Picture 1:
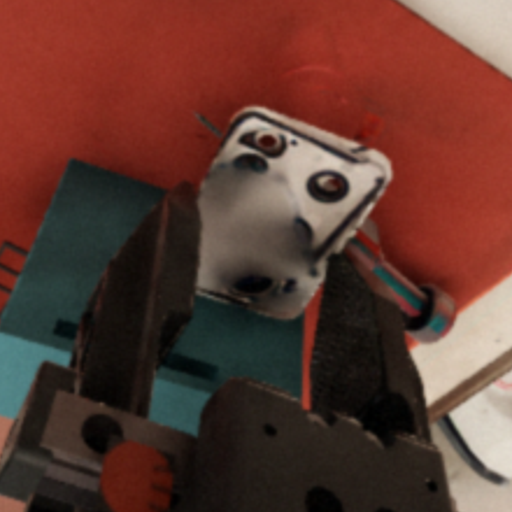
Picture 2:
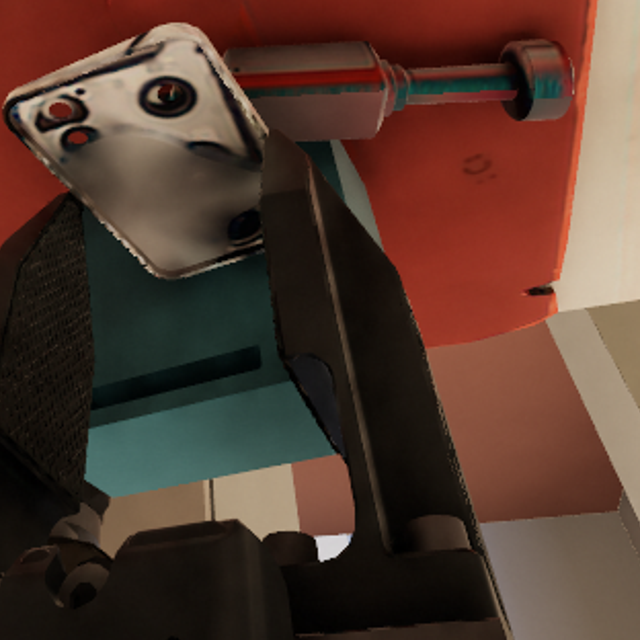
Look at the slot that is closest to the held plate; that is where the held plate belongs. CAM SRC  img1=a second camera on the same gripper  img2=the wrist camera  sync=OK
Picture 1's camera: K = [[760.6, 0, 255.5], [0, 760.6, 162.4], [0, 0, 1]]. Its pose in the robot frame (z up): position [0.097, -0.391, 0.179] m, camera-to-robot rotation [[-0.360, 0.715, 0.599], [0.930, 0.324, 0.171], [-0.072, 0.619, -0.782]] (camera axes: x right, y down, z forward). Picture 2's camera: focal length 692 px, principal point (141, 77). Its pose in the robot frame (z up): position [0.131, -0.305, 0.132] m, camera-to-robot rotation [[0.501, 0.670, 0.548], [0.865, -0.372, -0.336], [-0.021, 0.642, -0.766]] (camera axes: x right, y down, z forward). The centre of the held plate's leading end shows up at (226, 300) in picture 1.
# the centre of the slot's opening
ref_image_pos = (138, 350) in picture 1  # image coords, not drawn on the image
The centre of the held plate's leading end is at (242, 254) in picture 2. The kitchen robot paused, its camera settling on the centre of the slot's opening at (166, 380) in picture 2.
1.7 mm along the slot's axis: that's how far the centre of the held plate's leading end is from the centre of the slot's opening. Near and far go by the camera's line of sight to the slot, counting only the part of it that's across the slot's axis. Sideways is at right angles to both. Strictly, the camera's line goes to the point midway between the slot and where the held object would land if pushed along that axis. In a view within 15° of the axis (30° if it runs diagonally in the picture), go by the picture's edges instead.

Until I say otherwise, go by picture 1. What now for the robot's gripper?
Shift the held plate 14.3 mm to the left and 26.6 mm toward the viewer. Then slide it straight in.

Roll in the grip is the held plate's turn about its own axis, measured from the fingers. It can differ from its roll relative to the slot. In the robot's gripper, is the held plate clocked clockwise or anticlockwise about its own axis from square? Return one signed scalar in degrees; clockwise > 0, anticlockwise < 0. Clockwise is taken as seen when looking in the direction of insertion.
0.0

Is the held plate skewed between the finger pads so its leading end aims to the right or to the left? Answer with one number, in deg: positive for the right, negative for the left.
+6.3

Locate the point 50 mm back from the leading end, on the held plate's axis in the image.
(300, 173)

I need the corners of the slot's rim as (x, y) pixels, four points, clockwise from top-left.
(57, 318), (219, 366), (217, 382), (51, 334)

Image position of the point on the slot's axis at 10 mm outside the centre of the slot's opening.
(149, 326)

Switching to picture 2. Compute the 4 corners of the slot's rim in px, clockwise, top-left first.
(81, 390), (259, 344), (262, 368), (79, 413)

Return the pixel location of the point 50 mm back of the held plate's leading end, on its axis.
(126, 109)

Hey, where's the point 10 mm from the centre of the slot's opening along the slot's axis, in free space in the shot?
(141, 358)

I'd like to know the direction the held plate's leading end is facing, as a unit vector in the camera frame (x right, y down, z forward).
[0.49, 0.66, 0.57]

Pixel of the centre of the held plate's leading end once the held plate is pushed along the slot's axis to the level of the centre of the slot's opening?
(246, 258)

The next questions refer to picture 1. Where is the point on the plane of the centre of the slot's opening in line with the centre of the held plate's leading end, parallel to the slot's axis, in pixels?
(224, 303)
